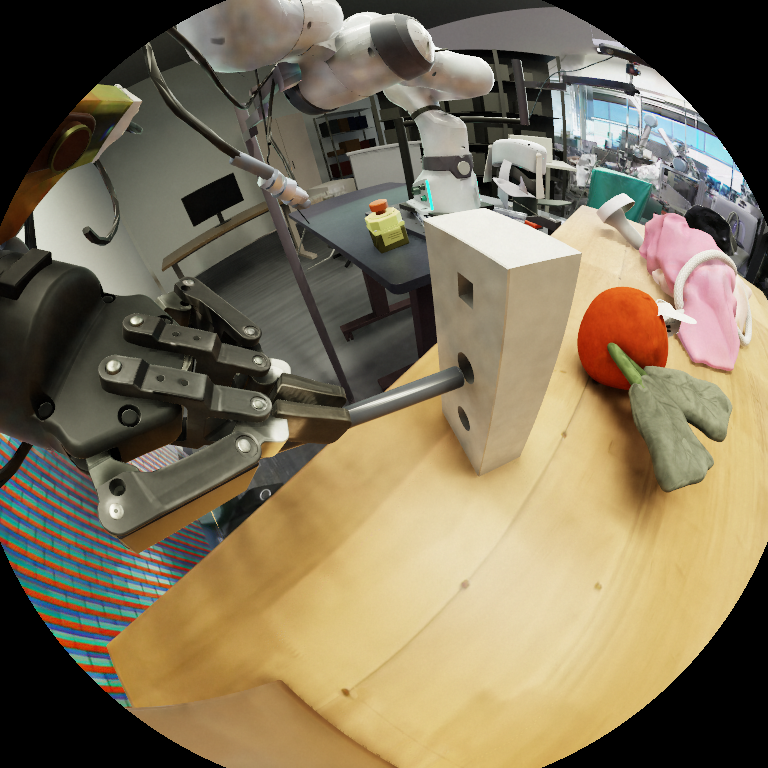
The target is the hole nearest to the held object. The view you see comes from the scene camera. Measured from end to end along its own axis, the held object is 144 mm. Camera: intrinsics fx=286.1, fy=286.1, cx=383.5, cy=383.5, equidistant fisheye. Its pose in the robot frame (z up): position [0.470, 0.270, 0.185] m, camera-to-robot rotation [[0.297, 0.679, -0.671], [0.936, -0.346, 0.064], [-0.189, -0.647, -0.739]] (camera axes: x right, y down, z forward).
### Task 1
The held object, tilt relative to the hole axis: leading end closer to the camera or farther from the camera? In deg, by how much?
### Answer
Closer, 5.4°
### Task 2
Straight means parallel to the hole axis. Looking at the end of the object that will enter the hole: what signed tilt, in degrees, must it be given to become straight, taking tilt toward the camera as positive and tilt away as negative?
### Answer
-5.4°
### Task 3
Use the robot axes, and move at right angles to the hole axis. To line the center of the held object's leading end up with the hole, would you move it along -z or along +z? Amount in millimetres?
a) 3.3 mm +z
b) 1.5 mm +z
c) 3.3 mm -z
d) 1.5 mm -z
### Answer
a
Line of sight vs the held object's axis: 76.6°
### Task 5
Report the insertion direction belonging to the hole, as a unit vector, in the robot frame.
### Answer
[0.00, 1.00, 0.00]
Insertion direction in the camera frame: [0.94, -0.35, 0.06]
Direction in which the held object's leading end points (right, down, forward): [0.94, -0.35, -0.03]
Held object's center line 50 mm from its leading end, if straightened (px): (367, 410)
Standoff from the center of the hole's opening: 2.5 mm
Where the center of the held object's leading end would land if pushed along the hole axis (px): (465, 373)
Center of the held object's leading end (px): (461, 375)
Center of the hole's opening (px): (465, 368)
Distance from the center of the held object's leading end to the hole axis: 3.3 mm
